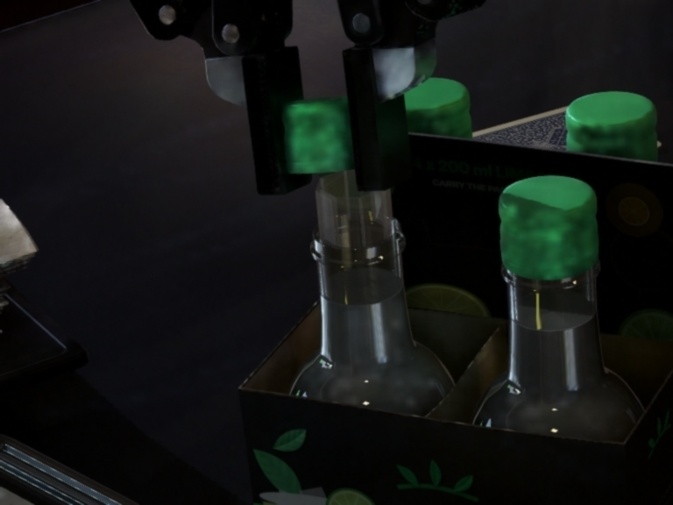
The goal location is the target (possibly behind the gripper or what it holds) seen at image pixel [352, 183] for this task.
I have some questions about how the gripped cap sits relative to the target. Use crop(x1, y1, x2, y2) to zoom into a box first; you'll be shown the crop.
crop(220, 50, 400, 230)
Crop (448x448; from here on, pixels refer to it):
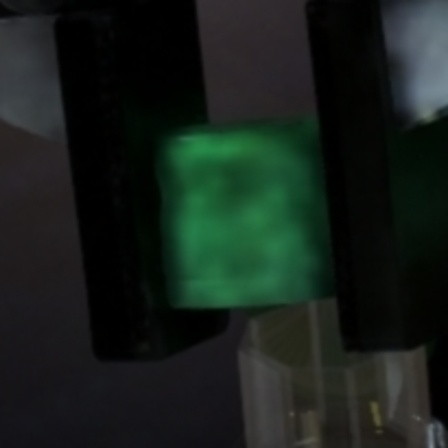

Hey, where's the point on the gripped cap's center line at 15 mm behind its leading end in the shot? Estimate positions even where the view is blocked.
(272, 155)

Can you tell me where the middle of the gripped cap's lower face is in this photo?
(285, 294)

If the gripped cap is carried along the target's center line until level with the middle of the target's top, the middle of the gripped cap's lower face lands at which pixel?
(288, 335)

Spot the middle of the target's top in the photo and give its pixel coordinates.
(330, 333)

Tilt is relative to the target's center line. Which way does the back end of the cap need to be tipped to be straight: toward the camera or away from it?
The back end needs to be tipped toward the camera.

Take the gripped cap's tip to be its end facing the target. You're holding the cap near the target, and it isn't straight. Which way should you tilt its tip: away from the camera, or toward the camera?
away

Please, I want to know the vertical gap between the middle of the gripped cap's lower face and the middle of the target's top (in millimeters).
5 mm

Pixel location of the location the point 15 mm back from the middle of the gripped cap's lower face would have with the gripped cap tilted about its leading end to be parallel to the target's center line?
(273, 166)
